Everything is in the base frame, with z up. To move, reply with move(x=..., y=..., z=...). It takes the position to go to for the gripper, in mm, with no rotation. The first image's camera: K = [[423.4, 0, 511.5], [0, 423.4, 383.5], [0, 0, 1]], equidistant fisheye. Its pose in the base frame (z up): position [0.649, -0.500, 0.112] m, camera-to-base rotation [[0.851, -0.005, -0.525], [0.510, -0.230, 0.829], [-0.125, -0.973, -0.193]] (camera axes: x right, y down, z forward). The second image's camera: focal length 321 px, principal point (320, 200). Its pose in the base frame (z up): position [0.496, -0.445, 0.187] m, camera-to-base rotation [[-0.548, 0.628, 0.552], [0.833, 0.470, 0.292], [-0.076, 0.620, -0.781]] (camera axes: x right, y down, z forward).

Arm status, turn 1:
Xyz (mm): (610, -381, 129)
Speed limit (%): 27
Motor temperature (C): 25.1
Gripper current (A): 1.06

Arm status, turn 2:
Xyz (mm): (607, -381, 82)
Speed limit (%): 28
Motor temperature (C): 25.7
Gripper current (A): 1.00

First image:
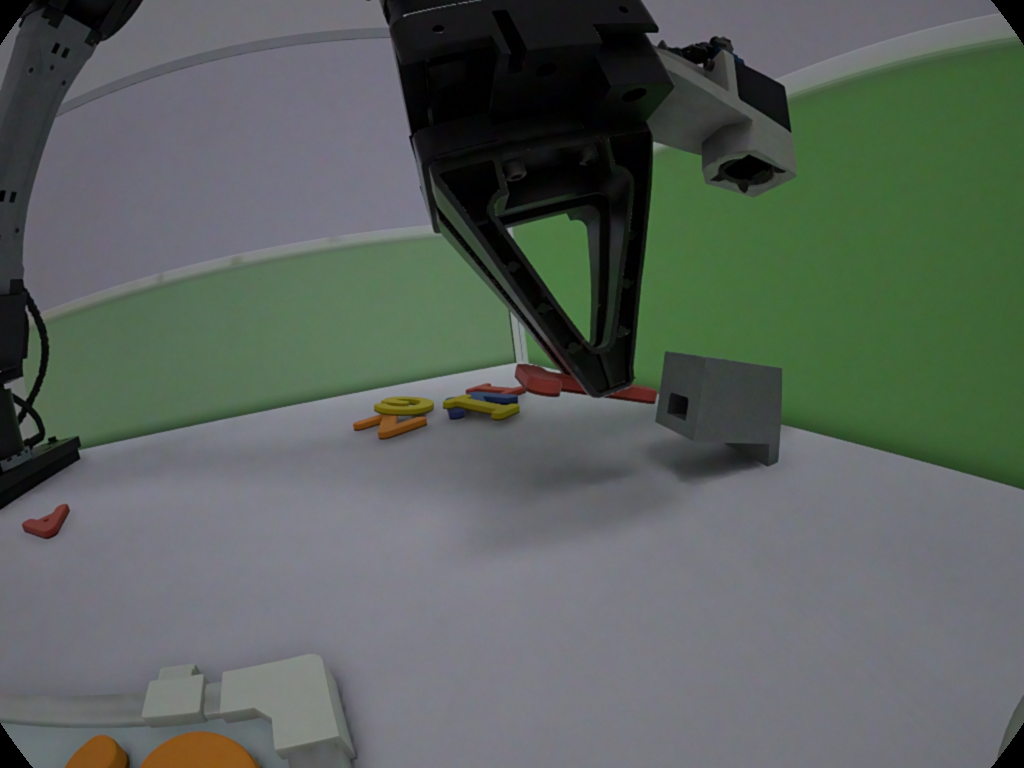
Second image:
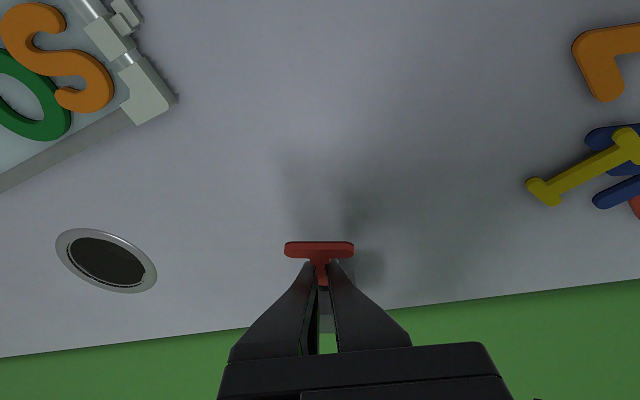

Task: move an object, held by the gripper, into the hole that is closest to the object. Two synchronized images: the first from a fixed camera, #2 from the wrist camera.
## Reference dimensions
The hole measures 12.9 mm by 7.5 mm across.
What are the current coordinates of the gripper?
(607, -381, 82)
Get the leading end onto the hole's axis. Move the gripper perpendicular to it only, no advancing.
move(x=605, y=-380, z=79)
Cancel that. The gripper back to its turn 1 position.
move(x=610, y=-381, z=129)
